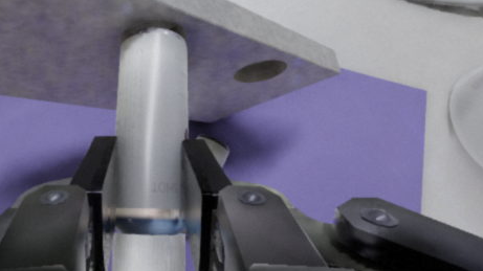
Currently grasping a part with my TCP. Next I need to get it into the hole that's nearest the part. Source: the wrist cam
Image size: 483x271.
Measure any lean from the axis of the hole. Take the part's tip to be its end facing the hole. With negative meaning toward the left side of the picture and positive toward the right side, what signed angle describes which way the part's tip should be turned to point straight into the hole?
-6.5°

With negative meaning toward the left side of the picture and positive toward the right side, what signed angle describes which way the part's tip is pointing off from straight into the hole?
+6.5°
